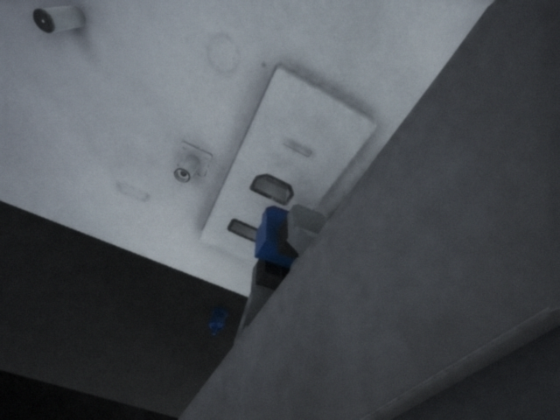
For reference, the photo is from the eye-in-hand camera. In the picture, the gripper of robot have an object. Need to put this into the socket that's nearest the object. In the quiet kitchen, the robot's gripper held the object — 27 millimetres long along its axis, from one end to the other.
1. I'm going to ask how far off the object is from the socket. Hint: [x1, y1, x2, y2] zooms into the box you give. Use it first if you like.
[230, 160, 360, 290]
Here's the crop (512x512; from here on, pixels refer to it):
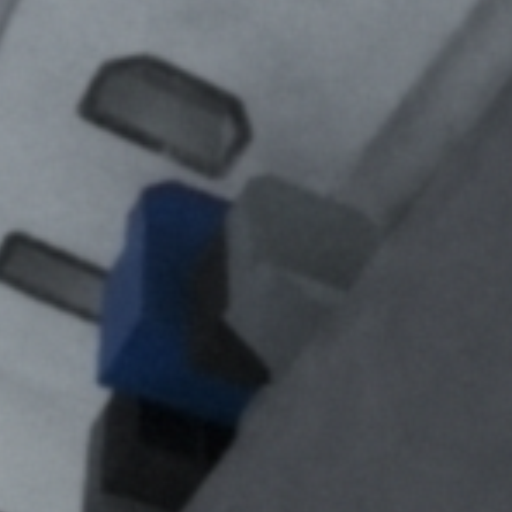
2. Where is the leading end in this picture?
(203, 217)
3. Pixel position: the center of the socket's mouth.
(171, 114)
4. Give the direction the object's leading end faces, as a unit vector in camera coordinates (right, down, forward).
[-0.01, -0.65, 0.76]
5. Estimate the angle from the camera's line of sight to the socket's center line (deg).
35
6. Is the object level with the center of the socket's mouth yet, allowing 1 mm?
No
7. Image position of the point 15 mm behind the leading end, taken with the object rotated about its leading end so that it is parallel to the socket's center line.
(189, 298)
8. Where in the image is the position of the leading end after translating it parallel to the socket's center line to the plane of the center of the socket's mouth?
(217, 142)
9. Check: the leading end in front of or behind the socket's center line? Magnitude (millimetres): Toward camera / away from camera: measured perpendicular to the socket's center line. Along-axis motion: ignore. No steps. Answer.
3.1 mm behind
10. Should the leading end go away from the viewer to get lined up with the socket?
No
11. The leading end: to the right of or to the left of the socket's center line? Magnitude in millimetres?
6.9 mm right
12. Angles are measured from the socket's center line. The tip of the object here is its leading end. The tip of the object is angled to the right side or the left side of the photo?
It is angled to the left side.
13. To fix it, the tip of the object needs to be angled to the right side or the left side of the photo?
It needs to be angled to the right side.
